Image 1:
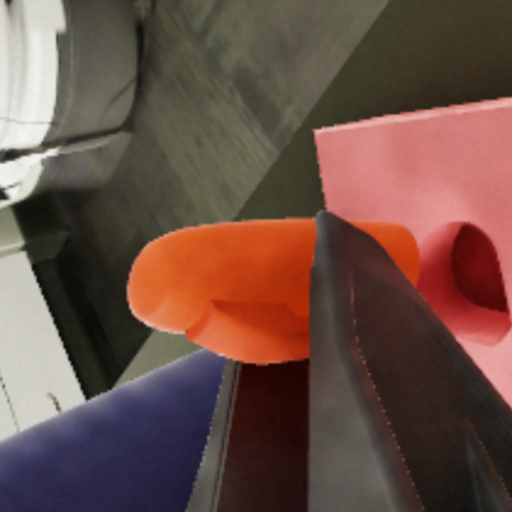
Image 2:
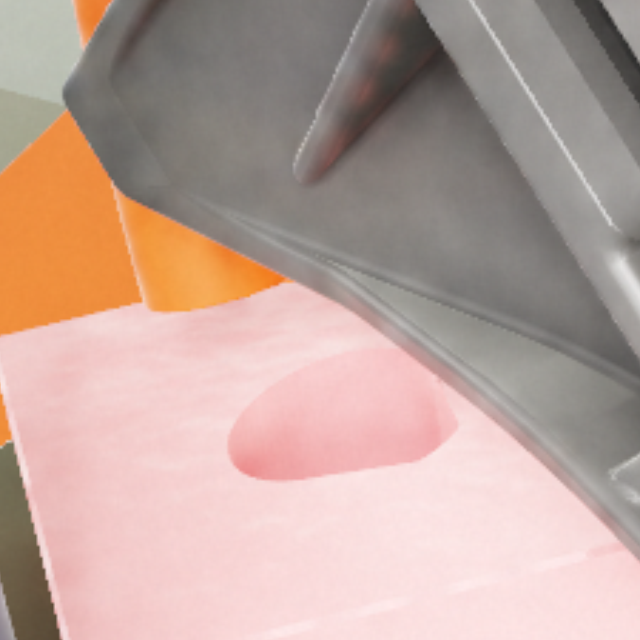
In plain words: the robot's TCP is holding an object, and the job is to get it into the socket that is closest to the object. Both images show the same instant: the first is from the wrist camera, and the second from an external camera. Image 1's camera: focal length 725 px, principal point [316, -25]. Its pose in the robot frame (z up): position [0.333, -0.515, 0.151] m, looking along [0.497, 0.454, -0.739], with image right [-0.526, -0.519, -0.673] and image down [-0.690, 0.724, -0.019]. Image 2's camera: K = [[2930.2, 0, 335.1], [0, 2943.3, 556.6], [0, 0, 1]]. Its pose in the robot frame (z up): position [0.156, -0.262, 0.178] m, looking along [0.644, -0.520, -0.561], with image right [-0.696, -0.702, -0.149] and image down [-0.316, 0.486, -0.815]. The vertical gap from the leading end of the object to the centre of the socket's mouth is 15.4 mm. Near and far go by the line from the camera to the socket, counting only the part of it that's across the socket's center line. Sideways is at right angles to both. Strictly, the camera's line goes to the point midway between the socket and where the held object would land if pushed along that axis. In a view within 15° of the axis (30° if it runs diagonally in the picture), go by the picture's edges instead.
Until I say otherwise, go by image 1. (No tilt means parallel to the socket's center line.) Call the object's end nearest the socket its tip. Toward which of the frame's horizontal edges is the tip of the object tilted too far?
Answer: Toward the bottom edge

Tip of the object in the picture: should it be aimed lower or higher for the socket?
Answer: higher

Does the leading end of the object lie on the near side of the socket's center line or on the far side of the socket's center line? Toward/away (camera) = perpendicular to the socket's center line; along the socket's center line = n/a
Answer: Far side
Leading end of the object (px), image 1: [381, 281]
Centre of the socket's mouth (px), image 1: [456, 282]
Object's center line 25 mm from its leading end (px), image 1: [282, 282]
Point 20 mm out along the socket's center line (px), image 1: [396, 315]
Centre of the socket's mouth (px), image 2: [340, 415]
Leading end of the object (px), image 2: [248, 274]
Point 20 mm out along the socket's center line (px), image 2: [309, 238]
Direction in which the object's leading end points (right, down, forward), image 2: [0.22, 0.92, 0.33]
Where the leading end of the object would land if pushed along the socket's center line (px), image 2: [274, 408]
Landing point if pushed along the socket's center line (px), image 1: [427, 259]
